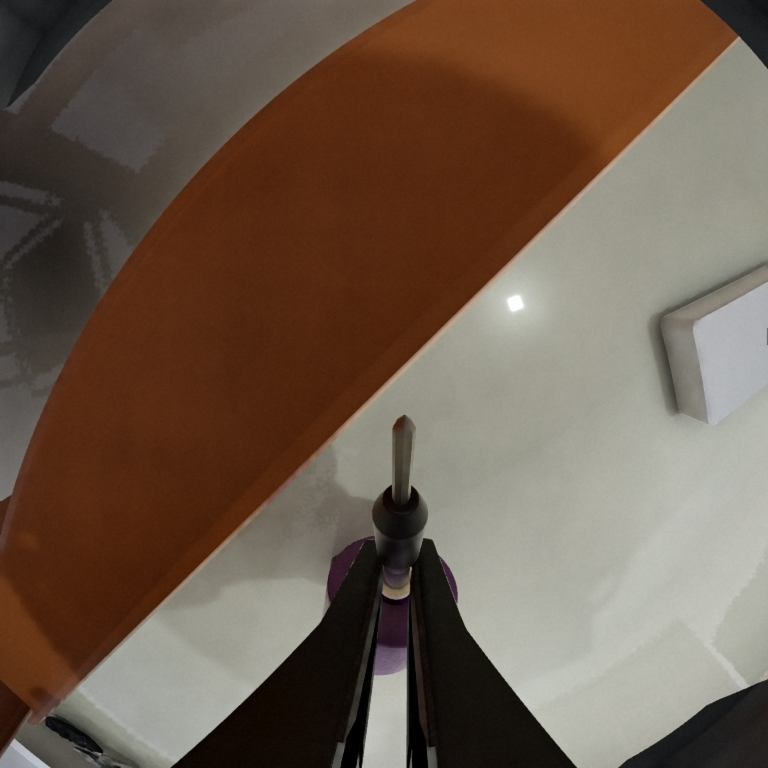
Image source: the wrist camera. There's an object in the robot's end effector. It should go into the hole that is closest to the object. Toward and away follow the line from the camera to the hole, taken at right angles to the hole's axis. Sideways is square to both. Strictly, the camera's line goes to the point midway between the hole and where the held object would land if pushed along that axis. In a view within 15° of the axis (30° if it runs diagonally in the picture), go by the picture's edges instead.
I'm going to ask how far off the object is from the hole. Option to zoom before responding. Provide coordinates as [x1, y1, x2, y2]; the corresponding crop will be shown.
[320, 480, 490, 650]
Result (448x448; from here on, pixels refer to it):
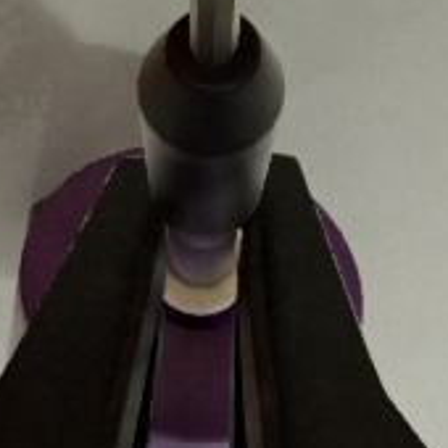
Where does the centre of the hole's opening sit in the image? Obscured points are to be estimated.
[197, 280]
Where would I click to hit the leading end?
[200, 271]
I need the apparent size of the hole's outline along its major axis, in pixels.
113 px
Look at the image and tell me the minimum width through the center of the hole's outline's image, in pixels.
95 px
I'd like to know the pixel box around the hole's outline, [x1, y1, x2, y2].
[140, 232, 252, 330]
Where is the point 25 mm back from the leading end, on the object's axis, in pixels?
[202, 241]
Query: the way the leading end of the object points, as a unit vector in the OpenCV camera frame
[0.02, 0.61, 0.79]
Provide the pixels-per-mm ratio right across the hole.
7.2
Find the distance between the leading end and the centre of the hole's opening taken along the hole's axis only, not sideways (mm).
3.0 mm
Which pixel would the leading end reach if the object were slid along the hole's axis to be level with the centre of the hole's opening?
[196, 281]
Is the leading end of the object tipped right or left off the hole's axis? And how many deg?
Right, 3 deg
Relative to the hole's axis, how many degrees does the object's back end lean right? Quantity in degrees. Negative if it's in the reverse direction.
-3
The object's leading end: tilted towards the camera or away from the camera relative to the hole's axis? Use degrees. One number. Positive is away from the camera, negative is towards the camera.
23
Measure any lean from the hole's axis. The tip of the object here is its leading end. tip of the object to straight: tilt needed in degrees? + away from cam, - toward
-23°
